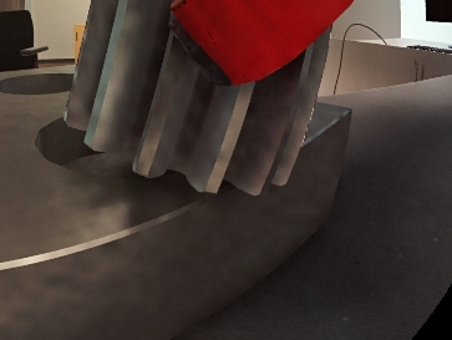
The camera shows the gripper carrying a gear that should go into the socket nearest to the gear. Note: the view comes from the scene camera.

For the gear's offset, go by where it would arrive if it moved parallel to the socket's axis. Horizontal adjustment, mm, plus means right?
-9.7 mm
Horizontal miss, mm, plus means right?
9.7 mm
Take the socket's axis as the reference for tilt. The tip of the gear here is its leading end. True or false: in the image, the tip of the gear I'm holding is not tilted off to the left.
False
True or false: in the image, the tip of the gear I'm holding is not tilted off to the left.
False
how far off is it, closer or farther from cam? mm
closer, 19.2 mm
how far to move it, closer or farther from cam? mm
farther, 19.2 mm
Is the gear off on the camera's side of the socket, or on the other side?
the camera's side
